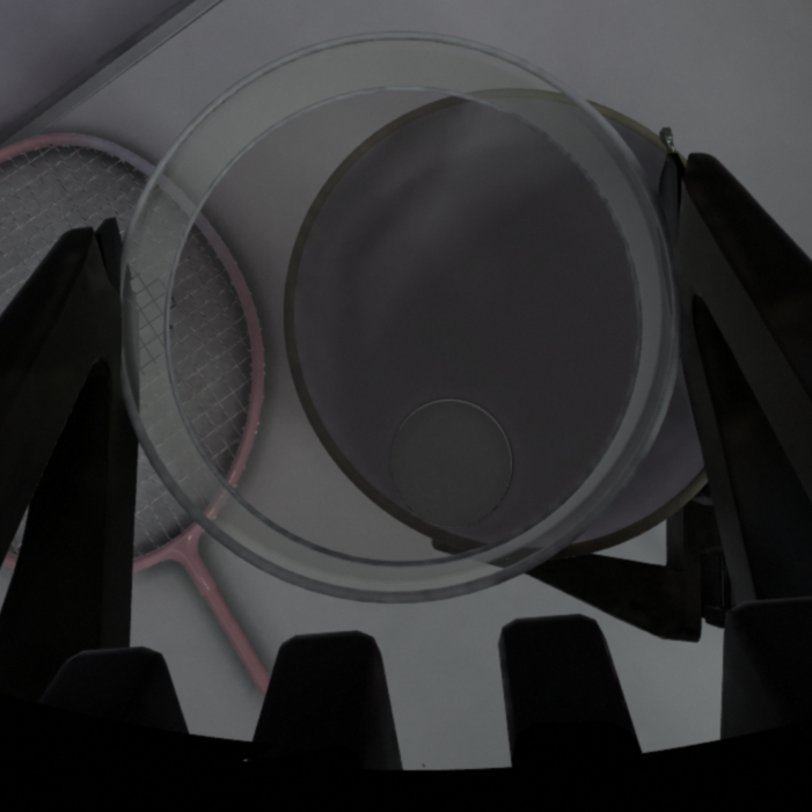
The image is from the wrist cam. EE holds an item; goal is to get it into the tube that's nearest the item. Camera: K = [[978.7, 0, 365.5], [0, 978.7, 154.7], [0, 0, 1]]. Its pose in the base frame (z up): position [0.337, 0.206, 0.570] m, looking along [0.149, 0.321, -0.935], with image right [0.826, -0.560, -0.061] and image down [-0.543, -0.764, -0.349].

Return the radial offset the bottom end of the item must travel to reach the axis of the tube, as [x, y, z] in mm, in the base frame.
[14.9, -7.2, 0.0]

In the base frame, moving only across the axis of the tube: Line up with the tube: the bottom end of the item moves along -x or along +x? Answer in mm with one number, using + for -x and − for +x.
-14.9

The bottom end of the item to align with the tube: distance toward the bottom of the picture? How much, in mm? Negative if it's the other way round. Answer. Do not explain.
-2.4

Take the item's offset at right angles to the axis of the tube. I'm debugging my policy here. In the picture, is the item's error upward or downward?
Downward

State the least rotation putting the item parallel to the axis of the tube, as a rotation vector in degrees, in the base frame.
[-1, 4, 0]

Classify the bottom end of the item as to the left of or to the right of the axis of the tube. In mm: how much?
16.3 mm left

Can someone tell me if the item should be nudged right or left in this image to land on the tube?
It should be nudged right.

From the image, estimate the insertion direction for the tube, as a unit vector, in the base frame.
[0.00, 0.00, -1.00]

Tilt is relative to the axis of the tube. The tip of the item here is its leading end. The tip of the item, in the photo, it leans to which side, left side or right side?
right

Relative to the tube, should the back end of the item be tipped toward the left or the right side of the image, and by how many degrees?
Toward the right side, 3 degrees

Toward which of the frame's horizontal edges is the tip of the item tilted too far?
Toward the top edge

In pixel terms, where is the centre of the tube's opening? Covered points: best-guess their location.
(518, 303)

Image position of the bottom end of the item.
(397, 309)

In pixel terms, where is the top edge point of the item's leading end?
(394, 86)

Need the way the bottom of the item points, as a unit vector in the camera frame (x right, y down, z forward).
[0.11, 0.31, 0.95]

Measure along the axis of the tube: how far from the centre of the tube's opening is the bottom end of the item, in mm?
Can't tell exactly when looking along the axis: roughly 0 to 13 mm. A side view would settle it.

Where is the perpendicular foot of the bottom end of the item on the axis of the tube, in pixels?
(524, 289)

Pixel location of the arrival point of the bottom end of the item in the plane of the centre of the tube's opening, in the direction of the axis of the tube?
(399, 322)
